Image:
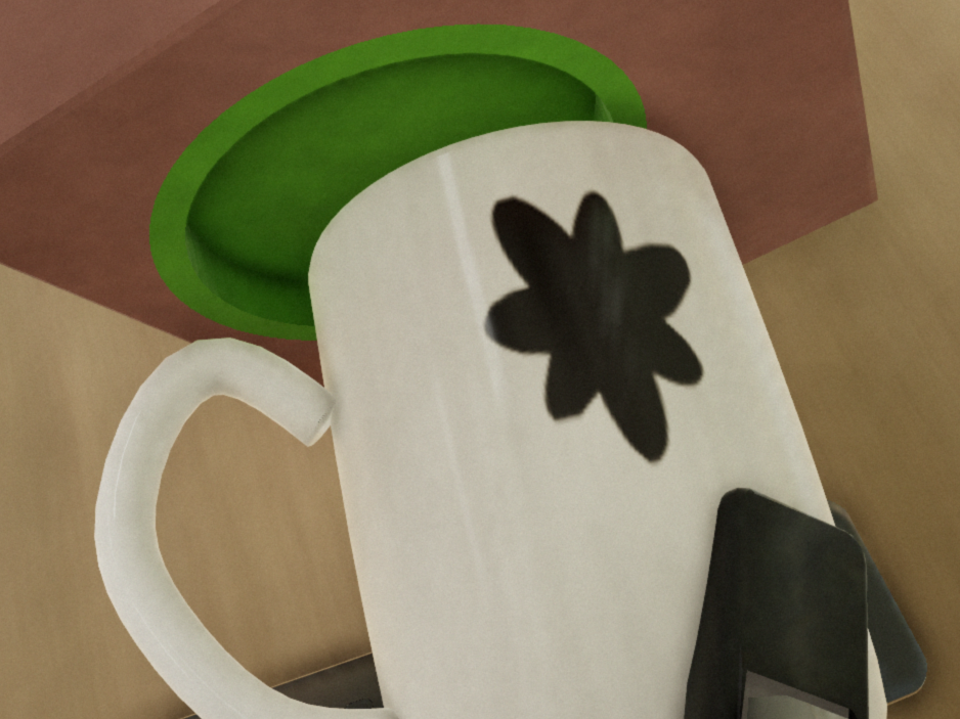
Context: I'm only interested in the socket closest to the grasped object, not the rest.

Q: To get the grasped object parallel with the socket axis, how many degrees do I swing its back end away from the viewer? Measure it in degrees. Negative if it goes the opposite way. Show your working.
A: Leading end at (509, 245)
50 mm back along its center line: (582, 521)
If it were straight, that would be at (608, 512)
The difference has a component of 1.0 px away from the viewer
At about 1.48 px/mm, that's 1.0 / 1.48 = 0.7 mm
Its back end leans asin(0.7 / 50) = 1° that way, so its leading end points toward the viewer
Answer: -1
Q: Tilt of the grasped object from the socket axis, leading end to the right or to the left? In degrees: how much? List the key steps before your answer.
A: Leading end at (509, 245)
50 mm back along its center line: (582, 521)
If it were straight, that would be at (608, 512)
The difference has a component of 27.5 px to the left
At about 6.5 px/mm, that's 27.5 / 6.5 = 4.2 mm
Its back end leans asin(4.2 / 50) = 5° that way, so its leading end points to the right
Answer: right, 5°
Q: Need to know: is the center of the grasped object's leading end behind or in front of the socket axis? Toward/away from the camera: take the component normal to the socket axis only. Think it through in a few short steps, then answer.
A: Leading end at (509, 245), socket at (410, 213)
Gap along the axis ≈ 5.8 mm
Pushed straight in, it lands at (499, 218)
Its miss has a component of 34.7 px away from the viewer
Scale that way ≈ 3.08 px/mm
Offset = 34.7 / 3.08 = 11.3 mm
Answer: behind
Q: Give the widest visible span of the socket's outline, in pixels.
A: 445 px
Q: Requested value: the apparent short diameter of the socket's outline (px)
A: 248 px
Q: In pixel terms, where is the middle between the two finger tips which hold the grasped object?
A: (640, 548)
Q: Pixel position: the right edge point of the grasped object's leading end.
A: (707, 193)
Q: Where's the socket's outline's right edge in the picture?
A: (616, 141)
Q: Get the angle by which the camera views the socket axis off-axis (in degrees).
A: 57°
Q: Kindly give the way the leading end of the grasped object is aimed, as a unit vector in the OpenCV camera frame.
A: [-0.21, -0.89, 0.41]
